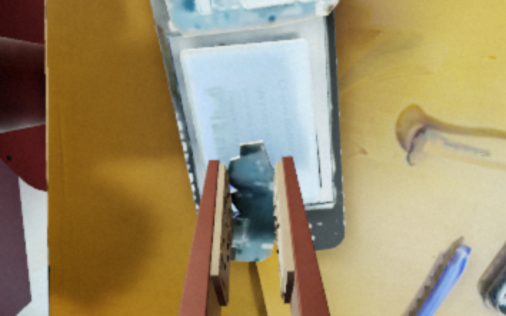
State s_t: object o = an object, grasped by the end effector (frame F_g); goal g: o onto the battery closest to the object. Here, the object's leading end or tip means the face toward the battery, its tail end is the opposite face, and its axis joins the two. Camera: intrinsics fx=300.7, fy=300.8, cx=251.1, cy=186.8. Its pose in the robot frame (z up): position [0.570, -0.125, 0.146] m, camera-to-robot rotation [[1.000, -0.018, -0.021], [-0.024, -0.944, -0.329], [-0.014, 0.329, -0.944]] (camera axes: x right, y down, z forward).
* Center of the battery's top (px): (255, 132)
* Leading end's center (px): (255, 204)
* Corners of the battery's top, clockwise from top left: (177, 50), (308, 28), (322, 202), (212, 216)
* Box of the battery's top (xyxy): [177, 28, 322, 216]
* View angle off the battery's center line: 8.9°
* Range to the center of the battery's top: 13.8 cm
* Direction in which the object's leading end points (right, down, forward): [0.01, -0.35, 0.94]
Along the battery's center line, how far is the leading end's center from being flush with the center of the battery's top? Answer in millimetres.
Unclear from nearly end-on: roughly 22 to 37 mm. A look from the side would settle it.
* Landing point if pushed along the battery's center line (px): (255, 180)
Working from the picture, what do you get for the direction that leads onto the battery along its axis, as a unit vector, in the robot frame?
[0.00, 0.00, -1.00]
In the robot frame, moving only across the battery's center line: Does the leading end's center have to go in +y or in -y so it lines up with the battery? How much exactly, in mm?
22.8 mm +y
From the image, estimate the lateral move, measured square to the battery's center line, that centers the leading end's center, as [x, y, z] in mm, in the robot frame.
[0.3, 22.8, 0.0]
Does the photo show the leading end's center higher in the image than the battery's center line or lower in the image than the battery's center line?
Lower
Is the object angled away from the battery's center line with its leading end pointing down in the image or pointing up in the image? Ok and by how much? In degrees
1.1° up
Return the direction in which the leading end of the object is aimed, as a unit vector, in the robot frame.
[-0.01, 0.02, -1.00]
